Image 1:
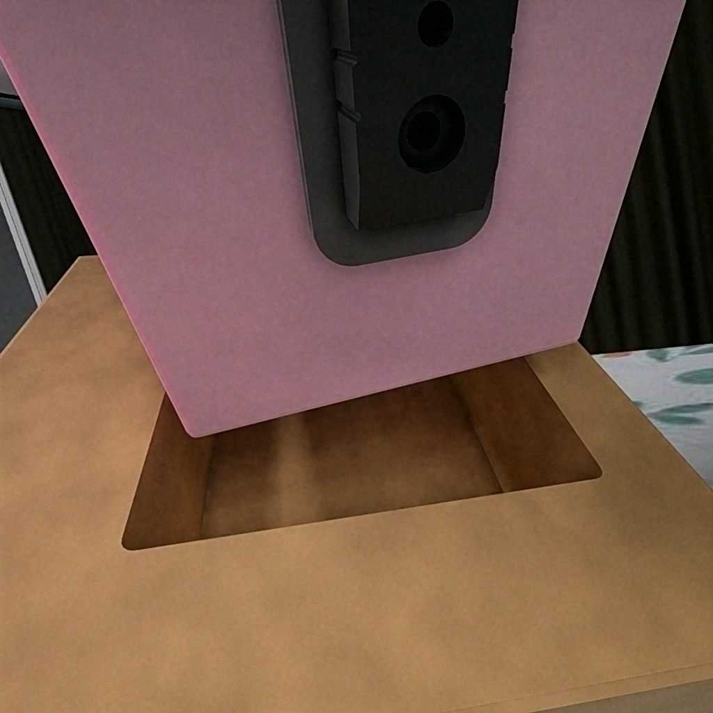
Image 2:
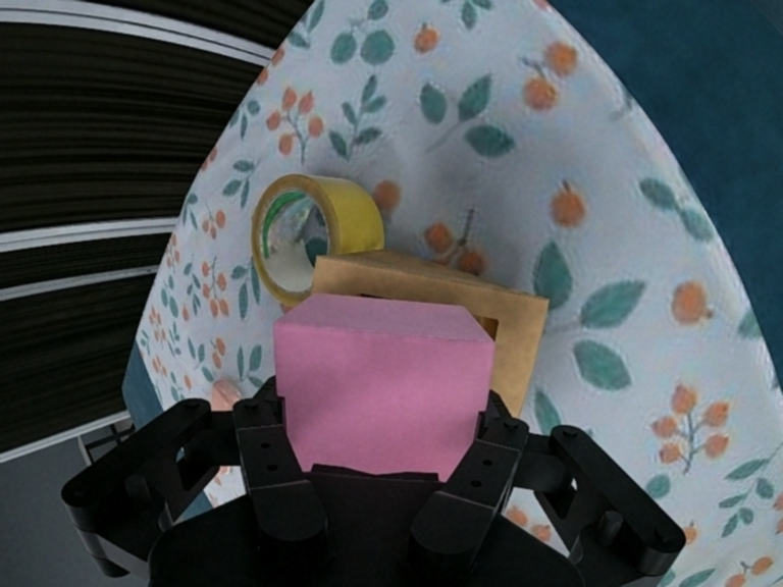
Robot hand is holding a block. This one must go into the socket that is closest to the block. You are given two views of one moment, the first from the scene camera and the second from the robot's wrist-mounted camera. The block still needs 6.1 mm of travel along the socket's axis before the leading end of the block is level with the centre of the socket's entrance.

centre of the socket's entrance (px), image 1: [350, 356]
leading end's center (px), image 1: [352, 289]
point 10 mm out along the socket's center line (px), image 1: [349, 316]
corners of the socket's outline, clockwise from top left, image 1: [197, 283], [459, 265], [616, 485], [118, 550]
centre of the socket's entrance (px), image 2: [417, 375]
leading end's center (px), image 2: [385, 368]
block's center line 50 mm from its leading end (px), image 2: [380, 420]
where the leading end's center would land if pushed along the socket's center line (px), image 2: [385, 365]
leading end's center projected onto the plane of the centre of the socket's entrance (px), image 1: [352, 312]
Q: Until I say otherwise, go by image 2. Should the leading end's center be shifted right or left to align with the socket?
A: right
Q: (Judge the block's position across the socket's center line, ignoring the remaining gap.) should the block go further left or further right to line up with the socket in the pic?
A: further right
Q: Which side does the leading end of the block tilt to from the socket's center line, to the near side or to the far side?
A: near side
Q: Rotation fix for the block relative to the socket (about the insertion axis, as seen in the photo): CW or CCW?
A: CW
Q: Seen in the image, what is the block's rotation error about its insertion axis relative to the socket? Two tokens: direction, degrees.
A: anticlockwise 5.8
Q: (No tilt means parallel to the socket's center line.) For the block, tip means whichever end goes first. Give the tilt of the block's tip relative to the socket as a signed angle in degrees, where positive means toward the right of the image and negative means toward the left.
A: +1.5°
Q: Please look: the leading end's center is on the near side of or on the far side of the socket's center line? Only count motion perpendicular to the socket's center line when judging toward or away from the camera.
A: near side
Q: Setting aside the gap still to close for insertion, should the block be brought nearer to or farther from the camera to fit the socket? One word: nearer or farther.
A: farther
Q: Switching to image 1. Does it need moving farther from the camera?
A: No.
